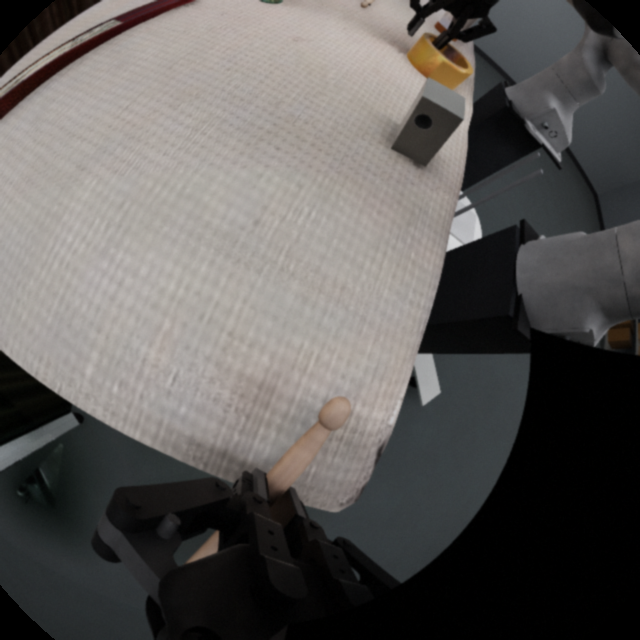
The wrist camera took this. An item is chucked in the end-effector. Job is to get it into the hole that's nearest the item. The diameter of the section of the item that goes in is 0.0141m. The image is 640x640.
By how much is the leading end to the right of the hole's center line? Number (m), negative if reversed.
0.0073

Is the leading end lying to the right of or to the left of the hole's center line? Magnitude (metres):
0.0073 m right

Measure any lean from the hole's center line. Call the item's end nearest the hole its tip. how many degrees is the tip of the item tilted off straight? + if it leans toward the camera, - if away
+11°

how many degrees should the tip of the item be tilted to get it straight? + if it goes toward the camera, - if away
-11°

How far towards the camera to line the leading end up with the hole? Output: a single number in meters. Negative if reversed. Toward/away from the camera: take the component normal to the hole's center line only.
-0.0065

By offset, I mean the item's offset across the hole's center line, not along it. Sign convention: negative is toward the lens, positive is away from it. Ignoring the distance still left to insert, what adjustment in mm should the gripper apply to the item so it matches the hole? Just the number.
6.5

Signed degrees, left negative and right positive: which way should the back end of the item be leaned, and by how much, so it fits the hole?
+17°

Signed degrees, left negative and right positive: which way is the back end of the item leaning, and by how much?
-17°

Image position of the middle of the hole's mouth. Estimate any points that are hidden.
(423, 121)

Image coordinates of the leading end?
(346, 398)

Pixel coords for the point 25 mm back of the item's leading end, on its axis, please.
(317, 434)

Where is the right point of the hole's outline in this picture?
(432, 124)

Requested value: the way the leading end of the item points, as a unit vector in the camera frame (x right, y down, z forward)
[0.59, -0.80, -0.01]

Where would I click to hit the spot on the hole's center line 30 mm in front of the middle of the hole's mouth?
(418, 139)

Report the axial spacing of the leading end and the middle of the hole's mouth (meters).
0.2370

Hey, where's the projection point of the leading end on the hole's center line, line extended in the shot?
(333, 393)

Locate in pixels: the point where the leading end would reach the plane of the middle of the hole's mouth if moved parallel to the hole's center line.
(432, 118)
